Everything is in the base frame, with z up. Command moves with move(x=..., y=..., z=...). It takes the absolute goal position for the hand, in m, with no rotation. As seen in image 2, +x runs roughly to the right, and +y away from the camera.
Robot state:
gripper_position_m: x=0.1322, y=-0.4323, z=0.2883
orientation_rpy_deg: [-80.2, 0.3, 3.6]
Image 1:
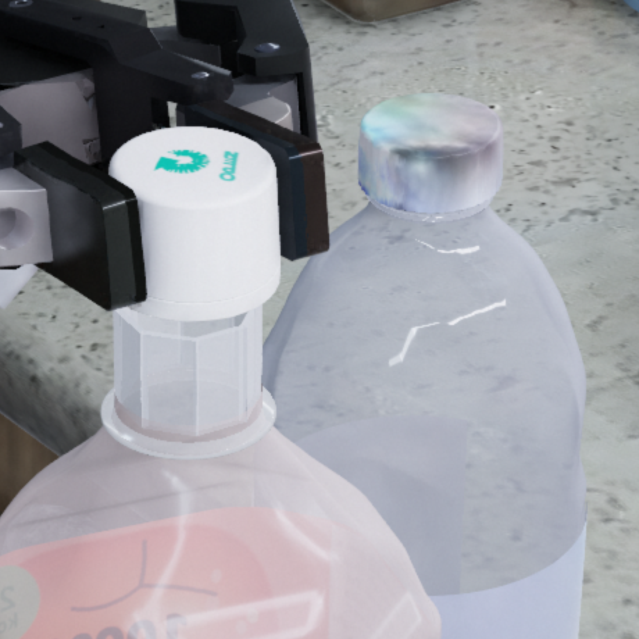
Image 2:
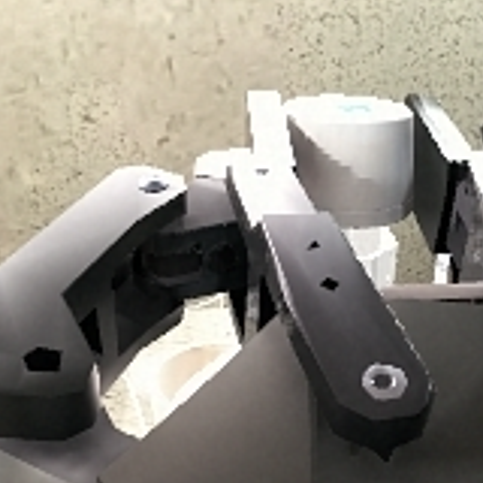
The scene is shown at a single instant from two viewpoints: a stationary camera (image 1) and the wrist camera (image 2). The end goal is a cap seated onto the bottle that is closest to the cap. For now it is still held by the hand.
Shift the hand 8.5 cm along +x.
move(x=0.2172, y=-0.4323, z=0.2883)
